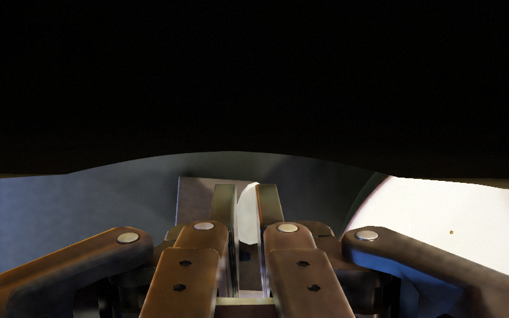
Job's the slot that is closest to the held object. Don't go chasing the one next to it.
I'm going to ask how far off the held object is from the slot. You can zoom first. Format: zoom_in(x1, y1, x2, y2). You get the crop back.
zoom_in(160, 110, 320, 270)
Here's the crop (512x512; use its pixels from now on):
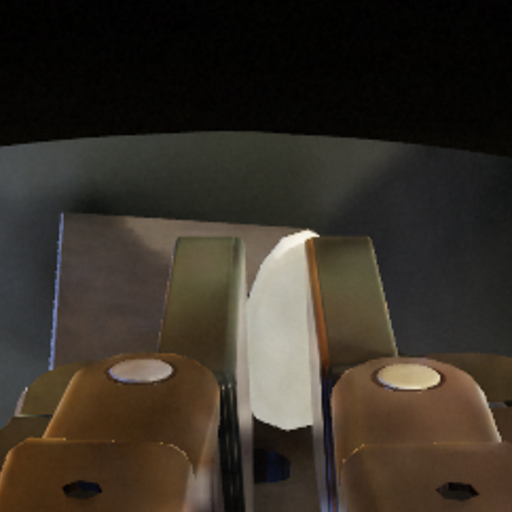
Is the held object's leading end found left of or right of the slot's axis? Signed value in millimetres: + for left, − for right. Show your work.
Leading end at (286, 429), slot at (209, 462)
Gap along the axis ≈ 2.9 mm
Pushed straight in, it lands at (283, 454)
Its miss has a component of 72.7 px right
Scale that way ≈ 9.91 px/mm
Offset = 72.7 / 9.91 = 7.3 mm
Answer: -7.3
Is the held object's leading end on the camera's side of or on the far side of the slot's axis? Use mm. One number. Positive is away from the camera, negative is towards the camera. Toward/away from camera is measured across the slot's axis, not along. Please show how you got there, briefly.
Leading end at (286, 429), slot at (209, 462)
Gap along the axis ≈ 2.9 mm
Pushed straight in, it lands at (283, 454)
Its miss has a component of 16.3 px away from the camera
Scale that way ≈ 4.67 px/mm
Offset = 16.3 / 4.67 = 3.5 mm
Answer: 3.5
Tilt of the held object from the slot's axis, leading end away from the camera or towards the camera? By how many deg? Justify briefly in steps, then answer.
Leading end at (286, 429)
20 mm back along its center line: (306, 238)
If it were straight, that would be at (308, 246)
The difference has a component of 9.4 px away from the camera
At about 3.65 px/mm, that's 9.4 / 3.65 = 2.6 mm
Its back end leans asin(2.6 / 20) = 7° that way, so its leading end points towards the camera
Answer: Towards, 7 degrees
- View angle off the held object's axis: 71 degrees
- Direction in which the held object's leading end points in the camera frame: [-0.10, 0.98, 0.19]
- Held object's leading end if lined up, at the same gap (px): (212, 437)
